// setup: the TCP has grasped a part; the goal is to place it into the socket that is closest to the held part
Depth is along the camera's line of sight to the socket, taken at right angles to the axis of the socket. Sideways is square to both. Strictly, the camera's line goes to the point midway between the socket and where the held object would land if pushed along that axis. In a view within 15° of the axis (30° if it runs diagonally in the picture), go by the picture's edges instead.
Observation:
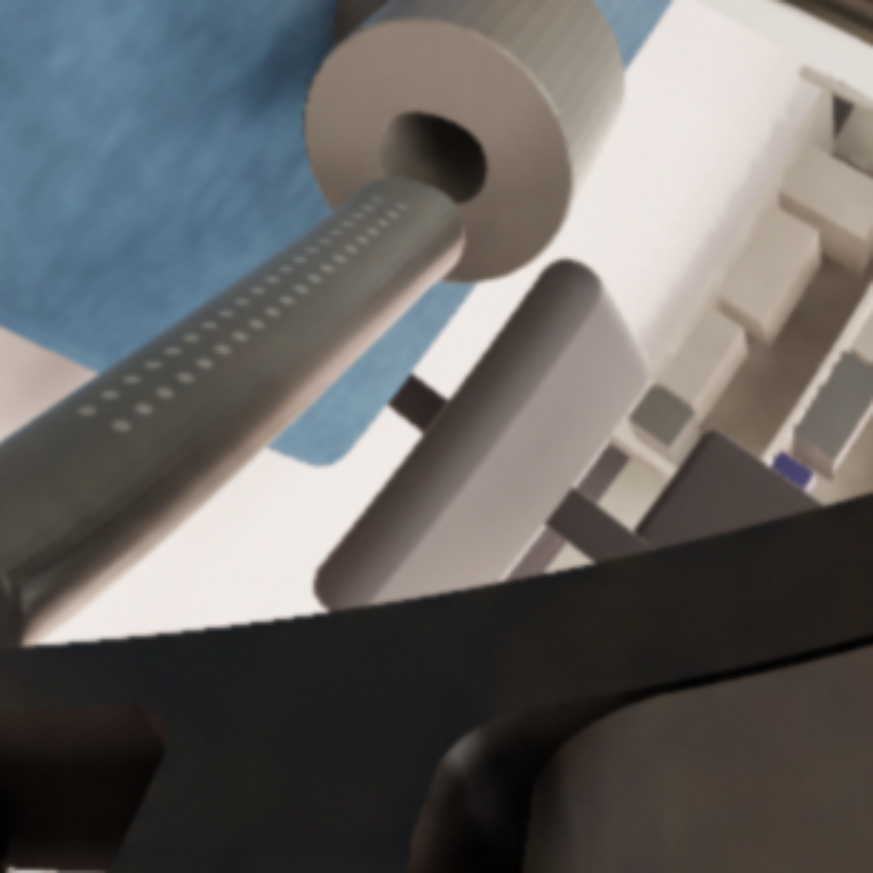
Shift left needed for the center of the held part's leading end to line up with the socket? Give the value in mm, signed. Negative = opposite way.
+5.2

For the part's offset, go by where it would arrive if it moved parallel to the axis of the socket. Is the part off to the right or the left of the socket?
It's off to the right.

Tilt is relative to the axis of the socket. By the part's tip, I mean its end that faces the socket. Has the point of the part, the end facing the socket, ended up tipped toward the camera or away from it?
Away from it

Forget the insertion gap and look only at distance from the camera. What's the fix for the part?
Move it away from the camera.
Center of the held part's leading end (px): [412, 222]
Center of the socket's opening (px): [431, 158]
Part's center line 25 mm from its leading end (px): [362, 264]
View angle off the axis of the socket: 35°
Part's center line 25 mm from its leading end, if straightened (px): [356, 291]
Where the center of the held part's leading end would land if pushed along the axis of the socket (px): [462, 158]
